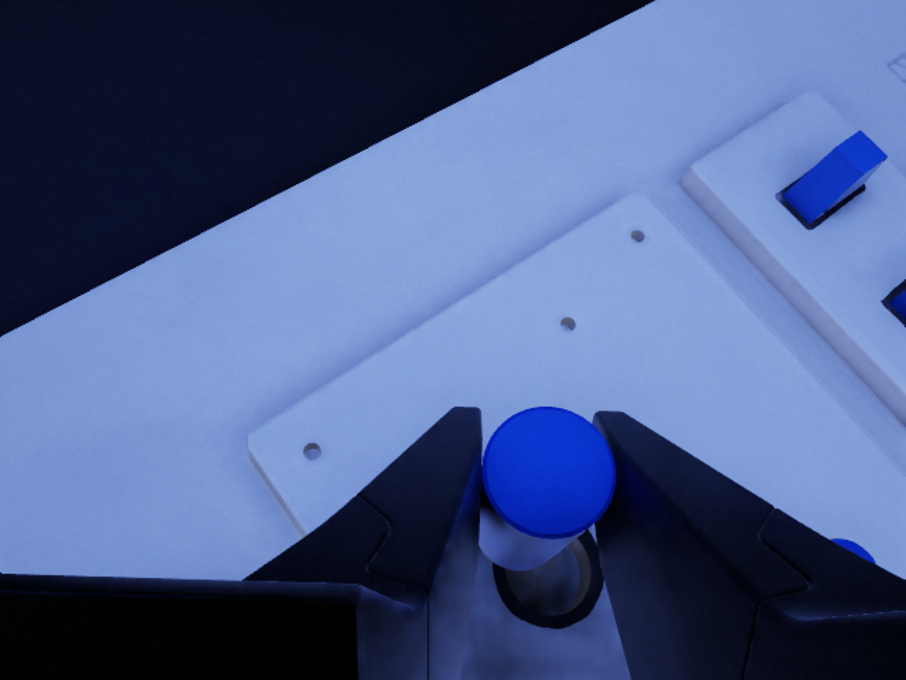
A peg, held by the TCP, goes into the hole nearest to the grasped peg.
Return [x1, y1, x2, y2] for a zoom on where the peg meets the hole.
[350, 270, 760, 680]
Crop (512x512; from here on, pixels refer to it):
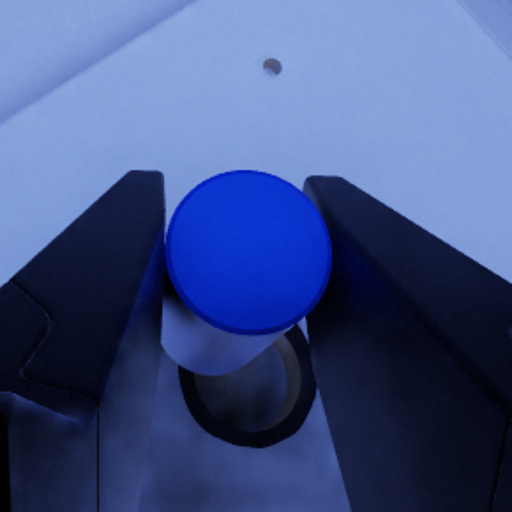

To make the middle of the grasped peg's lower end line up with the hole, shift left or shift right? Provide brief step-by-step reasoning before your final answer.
Leading end at (210, 318), hole at (248, 372)
Gap along the axis ≈ 10.2 mm
Pushed straight in, it lands at (195, 329)
Its miss has a component of 51.6 px left
Scale that way ≈ 6.34 px/mm
Offset = 51.6 / 6.34 = 8.1 mm
Answer: right

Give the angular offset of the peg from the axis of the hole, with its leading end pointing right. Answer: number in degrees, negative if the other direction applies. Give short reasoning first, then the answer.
Leading end at (210, 318)
30 mm back along its center line: (229, 282)
If it were straight, that would be at (268, 271)
The difference has a component of 39.1 px left
At about 8.37 px/mm, that's 39.1 / 8.37 = 4.7 mm
Its back end leans asin(4.7 / 30) = 9° that way, so its leading end points right
Answer: +9

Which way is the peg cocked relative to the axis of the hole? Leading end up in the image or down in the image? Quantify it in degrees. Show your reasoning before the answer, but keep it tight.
Leading end at (210, 318)
30 mm back along its center line: (229, 282)
If it were straight, that would be at (268, 271)
The difference has a component of 11.6 px down in the image
At about 8.61 px/mm, that's 11.6 / 8.61 = 1.3 mm
Its back end leans asin(1.3 / 30) = 2° that way, so its leading end points up in the image
Answer: 2° up

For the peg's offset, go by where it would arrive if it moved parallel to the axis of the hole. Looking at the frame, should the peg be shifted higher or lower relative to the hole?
Lower

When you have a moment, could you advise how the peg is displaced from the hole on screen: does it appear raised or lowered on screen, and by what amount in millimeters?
Raised, 6.2 mm

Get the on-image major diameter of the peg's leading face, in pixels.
115

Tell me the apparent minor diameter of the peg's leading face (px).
110

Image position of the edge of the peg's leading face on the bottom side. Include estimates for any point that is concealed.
(212, 376)

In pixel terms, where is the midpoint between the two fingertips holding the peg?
(218, 216)

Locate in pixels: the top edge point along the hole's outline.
(245, 315)

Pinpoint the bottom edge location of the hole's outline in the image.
(251, 432)

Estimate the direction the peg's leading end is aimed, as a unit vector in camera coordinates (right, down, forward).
[0.01, 0.36, 0.93]

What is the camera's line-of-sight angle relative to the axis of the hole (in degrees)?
17

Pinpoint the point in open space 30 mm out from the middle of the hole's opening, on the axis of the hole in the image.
(311, 341)

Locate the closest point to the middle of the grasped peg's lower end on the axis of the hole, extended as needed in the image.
(267, 363)
